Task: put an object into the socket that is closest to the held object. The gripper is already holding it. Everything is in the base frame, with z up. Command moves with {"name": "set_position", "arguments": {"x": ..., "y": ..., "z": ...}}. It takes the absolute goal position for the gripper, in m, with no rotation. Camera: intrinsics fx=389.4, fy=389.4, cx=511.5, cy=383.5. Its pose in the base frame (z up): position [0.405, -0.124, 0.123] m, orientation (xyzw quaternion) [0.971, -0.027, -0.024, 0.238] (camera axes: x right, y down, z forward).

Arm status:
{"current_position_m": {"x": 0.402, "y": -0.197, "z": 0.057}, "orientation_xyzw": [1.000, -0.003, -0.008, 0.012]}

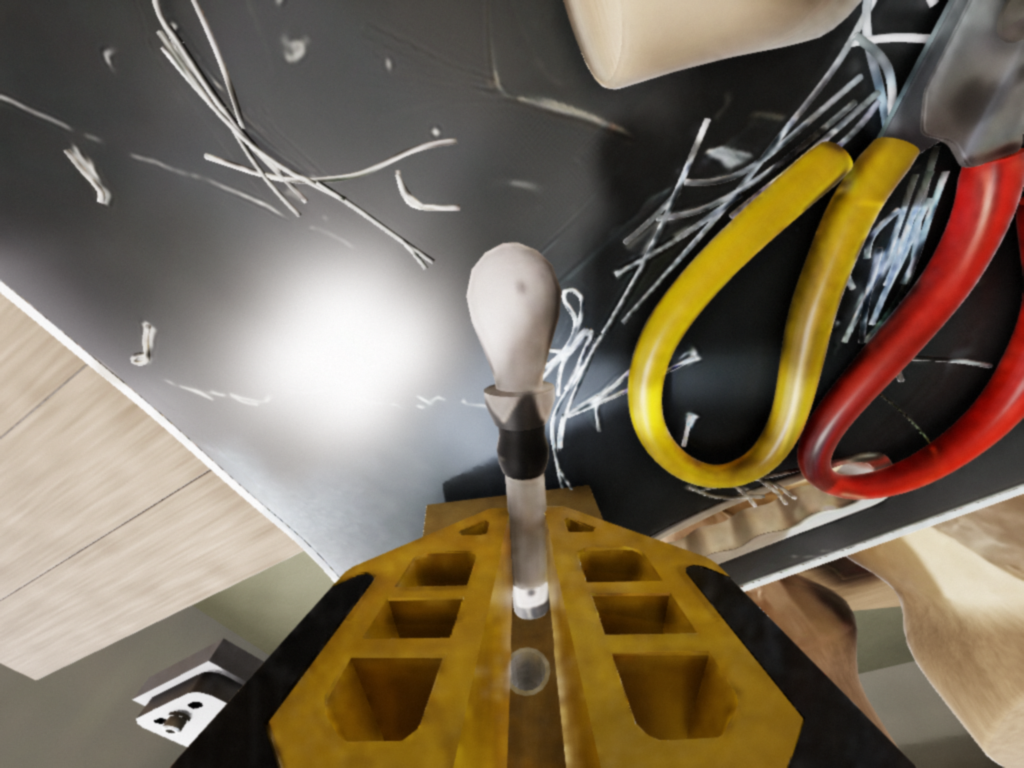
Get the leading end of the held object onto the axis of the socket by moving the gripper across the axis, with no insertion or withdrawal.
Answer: {"name": "set_position", "arguments": {"x": 0.400, "y": -0.197, "z": 0.060}}
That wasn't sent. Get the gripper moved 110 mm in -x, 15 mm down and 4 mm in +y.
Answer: {"name": "set_position", "arguments": {"x": 0.292, "y": -0.193, "z": 0.042}}
